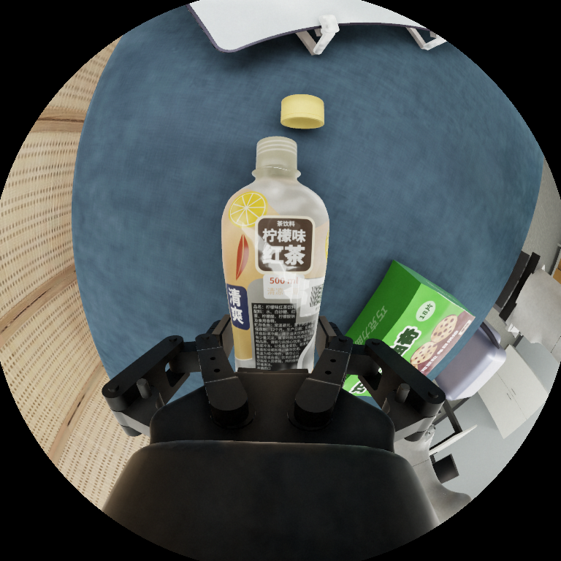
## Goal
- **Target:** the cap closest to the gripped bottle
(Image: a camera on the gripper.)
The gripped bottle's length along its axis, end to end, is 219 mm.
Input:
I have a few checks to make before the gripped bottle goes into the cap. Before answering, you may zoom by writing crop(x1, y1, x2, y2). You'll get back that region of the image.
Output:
crop(100, 60, 360, 320)
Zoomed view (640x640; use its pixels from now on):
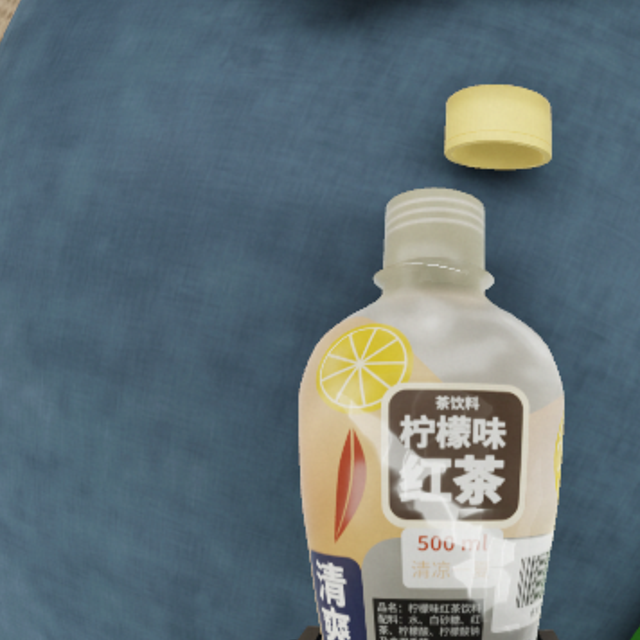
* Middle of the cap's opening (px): (498, 156)
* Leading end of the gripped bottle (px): (435, 210)
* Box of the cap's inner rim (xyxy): [452, 142, 544, 168]
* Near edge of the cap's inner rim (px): (501, 142)
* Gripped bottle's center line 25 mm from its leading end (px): (433, 295)
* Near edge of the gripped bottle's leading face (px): (432, 187)
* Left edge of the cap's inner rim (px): (451, 154)
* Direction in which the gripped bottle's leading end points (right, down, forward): [0.01, -0.98, -0.20]
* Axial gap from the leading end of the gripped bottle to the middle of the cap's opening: 20.8 mm
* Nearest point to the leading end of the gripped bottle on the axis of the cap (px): (497, 220)
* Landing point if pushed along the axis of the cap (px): (436, 140)

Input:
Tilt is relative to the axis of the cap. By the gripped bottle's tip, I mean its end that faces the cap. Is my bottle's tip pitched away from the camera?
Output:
Yes.

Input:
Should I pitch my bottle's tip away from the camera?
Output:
No.

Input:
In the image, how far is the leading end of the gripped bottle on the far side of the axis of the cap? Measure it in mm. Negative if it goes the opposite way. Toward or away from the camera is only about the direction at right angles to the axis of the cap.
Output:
-13.7

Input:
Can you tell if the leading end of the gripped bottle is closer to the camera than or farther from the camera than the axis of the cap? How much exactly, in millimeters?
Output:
13.7 mm closer
